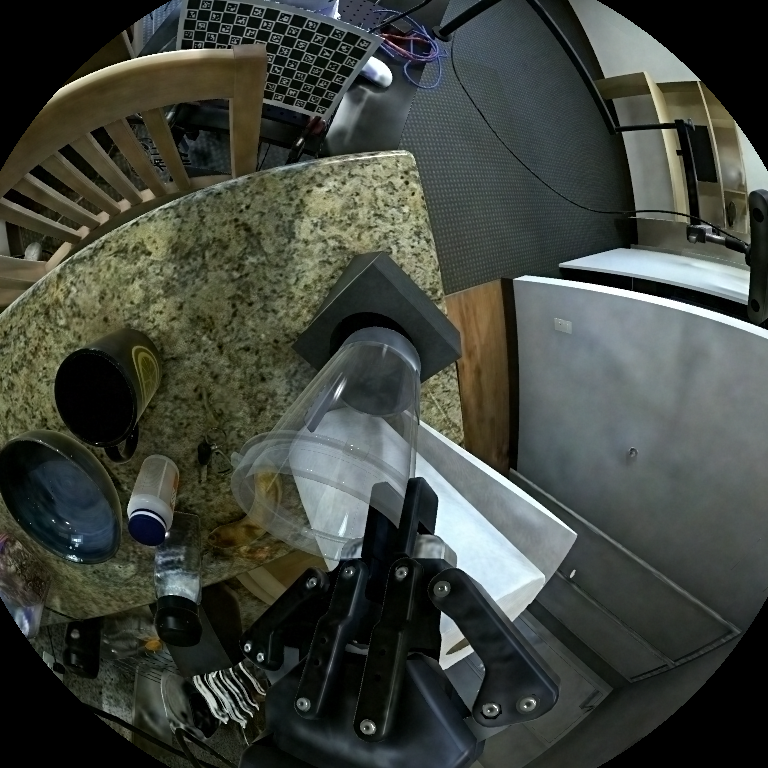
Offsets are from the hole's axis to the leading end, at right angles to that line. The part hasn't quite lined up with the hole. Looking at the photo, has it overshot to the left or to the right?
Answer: It has overshot to the right.
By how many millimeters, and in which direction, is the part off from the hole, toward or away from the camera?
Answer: 4 mm away from the camera
